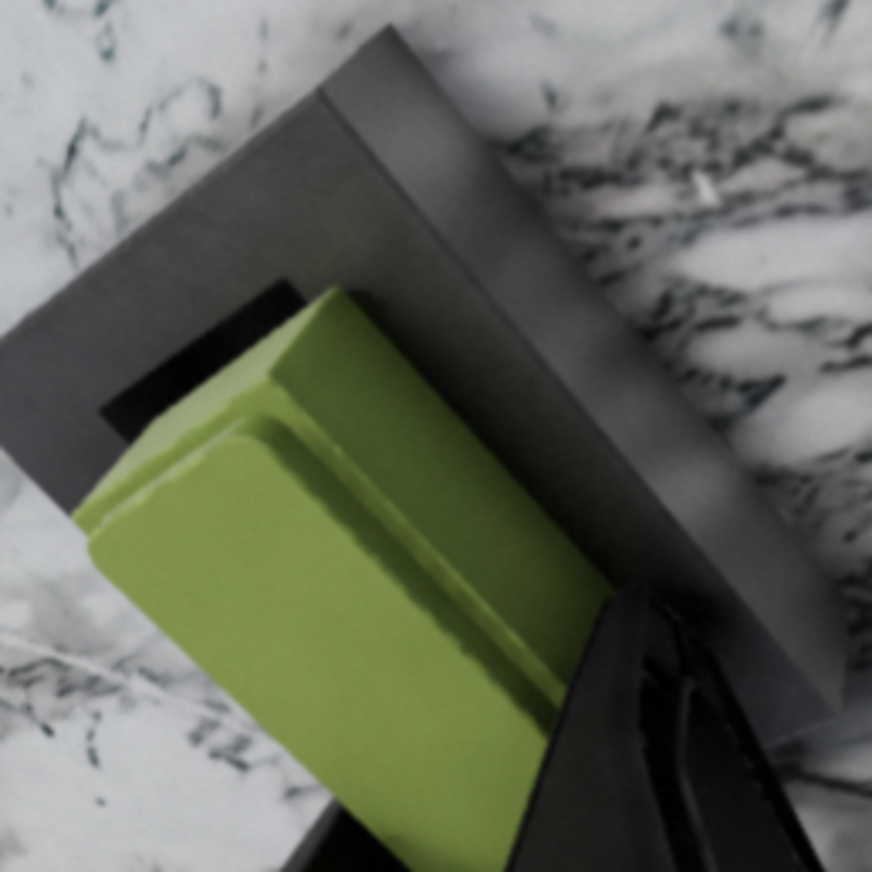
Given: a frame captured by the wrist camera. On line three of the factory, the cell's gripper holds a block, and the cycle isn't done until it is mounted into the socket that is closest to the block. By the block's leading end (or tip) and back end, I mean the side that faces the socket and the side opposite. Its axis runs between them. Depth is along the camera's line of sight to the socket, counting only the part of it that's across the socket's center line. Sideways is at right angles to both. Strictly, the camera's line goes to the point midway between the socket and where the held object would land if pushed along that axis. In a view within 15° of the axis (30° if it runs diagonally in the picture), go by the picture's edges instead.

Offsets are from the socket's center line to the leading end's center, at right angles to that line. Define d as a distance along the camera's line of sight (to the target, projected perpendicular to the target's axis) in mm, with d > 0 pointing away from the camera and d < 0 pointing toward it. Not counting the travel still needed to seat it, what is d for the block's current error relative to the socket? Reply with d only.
-5.1
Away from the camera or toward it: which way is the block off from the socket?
toward
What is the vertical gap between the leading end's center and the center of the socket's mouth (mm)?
1.8 mm
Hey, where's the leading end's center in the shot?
(430, 555)
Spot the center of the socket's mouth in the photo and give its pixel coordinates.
(371, 549)
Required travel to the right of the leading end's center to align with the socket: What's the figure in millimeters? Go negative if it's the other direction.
-6.4
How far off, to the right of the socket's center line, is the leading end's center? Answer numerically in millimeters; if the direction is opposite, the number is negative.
6.4
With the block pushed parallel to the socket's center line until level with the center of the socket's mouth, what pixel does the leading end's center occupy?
(435, 546)
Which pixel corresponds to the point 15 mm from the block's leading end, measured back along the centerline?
(388, 641)
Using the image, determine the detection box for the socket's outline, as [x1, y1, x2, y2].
[96, 276, 642, 775]
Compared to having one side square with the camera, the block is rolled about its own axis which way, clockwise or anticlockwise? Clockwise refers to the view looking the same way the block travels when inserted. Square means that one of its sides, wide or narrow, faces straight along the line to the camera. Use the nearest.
clockwise
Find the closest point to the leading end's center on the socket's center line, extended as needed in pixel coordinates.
(366, 558)
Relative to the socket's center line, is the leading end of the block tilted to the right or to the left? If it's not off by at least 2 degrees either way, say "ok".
ok
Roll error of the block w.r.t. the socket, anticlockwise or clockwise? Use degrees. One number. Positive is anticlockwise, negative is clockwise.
1.5
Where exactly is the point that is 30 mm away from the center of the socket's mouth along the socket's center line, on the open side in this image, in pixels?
(269, 730)
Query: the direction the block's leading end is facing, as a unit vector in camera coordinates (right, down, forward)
[0.21, -0.49, 0.85]
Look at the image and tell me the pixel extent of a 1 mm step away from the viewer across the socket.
6.4
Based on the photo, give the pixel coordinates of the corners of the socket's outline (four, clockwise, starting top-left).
(96, 410), (284, 276), (642, 686), (443, 775)
